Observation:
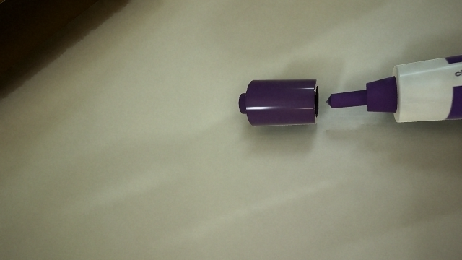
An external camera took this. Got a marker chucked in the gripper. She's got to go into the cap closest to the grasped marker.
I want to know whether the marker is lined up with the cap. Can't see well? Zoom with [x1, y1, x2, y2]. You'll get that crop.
[300, 20, 450, 170]
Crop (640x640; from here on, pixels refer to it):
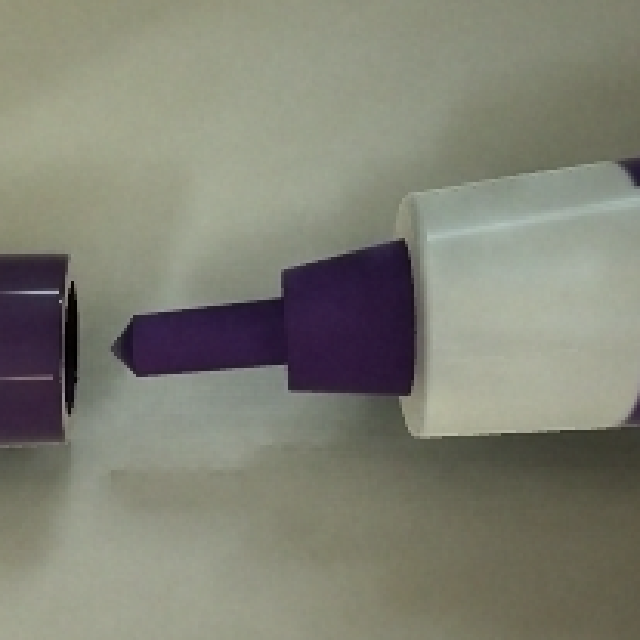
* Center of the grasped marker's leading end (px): [109, 349]
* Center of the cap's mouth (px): [71, 349]
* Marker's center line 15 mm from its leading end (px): [334, 325]
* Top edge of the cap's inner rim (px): [73, 280]
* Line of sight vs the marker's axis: 82 degrees
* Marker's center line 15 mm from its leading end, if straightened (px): [332, 343]
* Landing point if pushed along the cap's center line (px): [70, 350]

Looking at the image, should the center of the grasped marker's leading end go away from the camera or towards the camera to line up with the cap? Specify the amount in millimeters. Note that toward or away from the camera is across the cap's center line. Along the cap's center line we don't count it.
Unclear from this view: somewhere between 4.0 mm towards and 7.0 mm away. I'd look again from closer, or from another side.

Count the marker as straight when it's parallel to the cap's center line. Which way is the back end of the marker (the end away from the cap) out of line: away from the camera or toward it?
Toward it

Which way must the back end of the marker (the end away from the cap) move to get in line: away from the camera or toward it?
Away from the camera

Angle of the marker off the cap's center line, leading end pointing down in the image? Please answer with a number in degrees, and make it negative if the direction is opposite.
5

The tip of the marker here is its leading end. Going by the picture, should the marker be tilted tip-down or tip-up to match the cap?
tip-up
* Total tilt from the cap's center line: 7 degrees
